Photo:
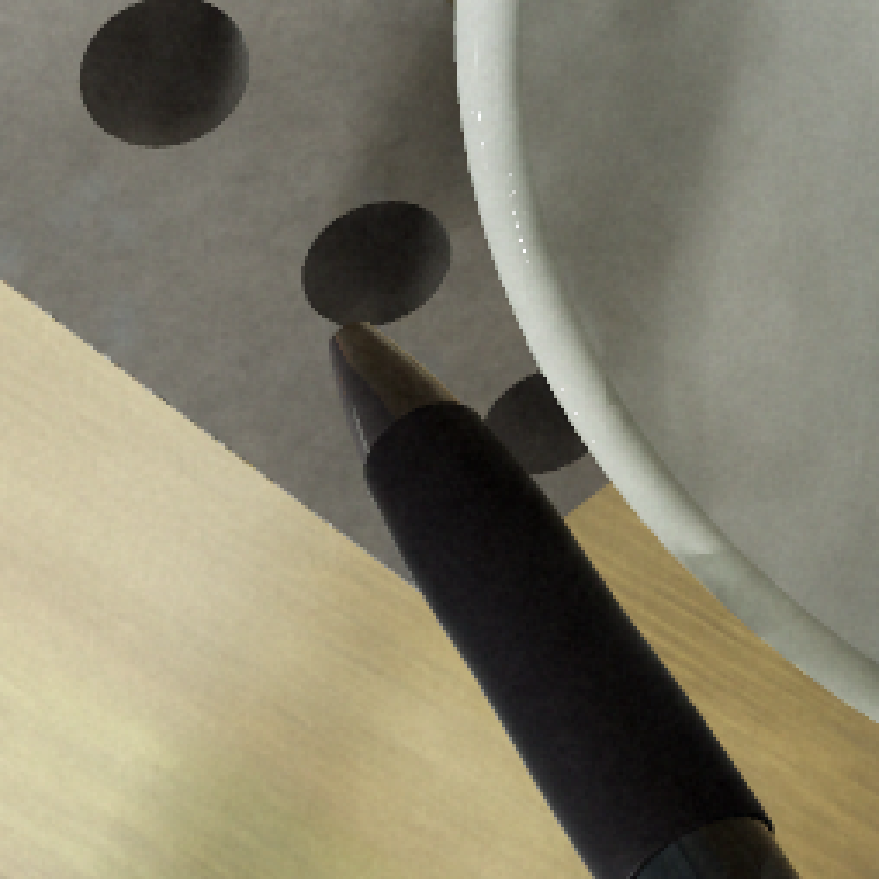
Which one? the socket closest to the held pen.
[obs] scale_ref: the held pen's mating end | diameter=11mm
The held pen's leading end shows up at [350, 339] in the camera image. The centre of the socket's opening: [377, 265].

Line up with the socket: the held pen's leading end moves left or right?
Right

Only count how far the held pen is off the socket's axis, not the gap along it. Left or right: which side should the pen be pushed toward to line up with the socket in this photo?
right

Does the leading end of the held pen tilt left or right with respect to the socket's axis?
Left

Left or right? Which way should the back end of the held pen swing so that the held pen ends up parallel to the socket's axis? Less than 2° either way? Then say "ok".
Left

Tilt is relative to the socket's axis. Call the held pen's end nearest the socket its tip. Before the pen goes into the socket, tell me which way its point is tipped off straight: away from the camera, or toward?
Toward

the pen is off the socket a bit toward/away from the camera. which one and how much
away, 2.9 mm
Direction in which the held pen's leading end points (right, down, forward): [-0.39, -0.62, 0.68]
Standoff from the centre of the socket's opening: 3.3 mm
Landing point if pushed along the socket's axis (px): [339, 314]
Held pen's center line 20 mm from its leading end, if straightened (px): [426, 513]
